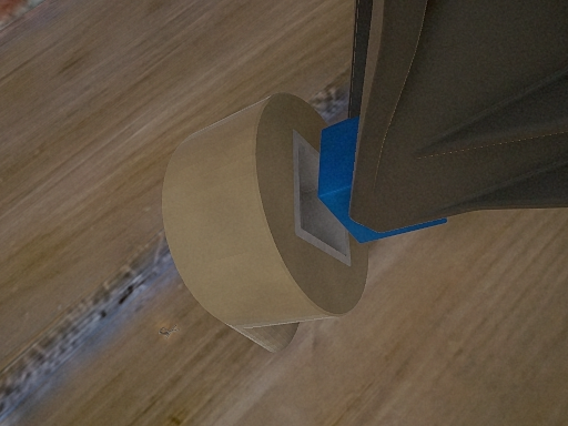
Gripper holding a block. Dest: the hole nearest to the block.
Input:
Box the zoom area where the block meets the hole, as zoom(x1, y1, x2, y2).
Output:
zoom(220, 40, 470, 290)
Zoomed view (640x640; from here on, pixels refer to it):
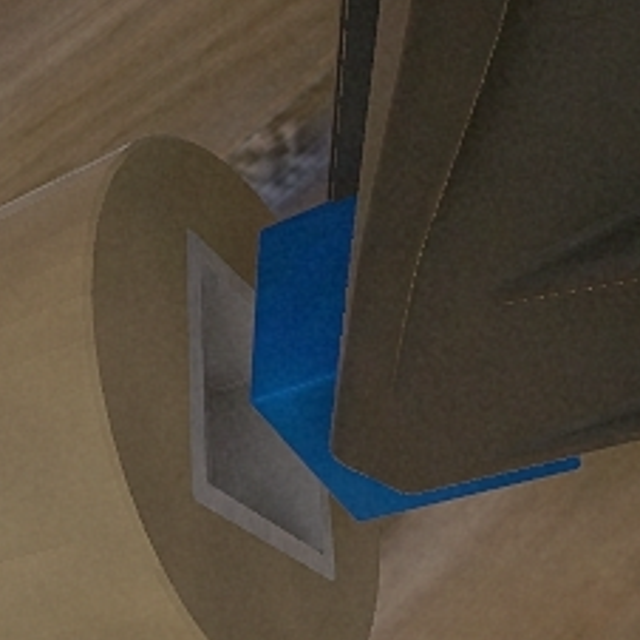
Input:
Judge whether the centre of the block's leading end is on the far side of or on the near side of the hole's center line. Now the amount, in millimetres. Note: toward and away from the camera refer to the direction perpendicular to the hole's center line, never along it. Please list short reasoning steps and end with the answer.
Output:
Leading end at (306, 377), hole at (264, 412)
Gap along the axis ≈ 7.4 mm
Pushed straight in, it lands at (249, 395)
Its miss has a component of 9.4 px to the near side
Scale that way ≈ 3.49 px/mm
Offset = 9.4 / 3.49 = 2.7 mm
Answer: Near side, 2.7 mm
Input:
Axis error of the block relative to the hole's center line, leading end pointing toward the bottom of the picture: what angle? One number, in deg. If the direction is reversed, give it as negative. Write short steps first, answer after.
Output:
Leading end at (306, 377)
10 mm back along its center line: (389, 350)
If it were straight, that would be at (389, 352)
The difference has a component of 1.5 px toward the top of the picture
At about 9.24 px/mm, that's 1.5 / 9.24 = 0.2 mm
Its tail end leans asin(0.2 / 10) = 1° that way, so its leading end points toward the bottom of the picture
Answer: 1
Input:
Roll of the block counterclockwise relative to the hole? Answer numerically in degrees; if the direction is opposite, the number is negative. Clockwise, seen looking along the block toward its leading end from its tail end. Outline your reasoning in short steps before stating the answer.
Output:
Across its leading end, its midline runs from (305, 469) to (308, 297)
Matched to the hole, that would run from (316, 479) to (298, 285)
So it's rolled about 12° clockwise
Answer: -12
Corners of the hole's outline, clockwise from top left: (199, 257), (308, 359), (324, 555), (206, 481)
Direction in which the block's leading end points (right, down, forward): [-0.83, 0.26, 0.50]
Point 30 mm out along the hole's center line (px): (516, 336)
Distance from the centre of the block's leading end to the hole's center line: 3.6 mm
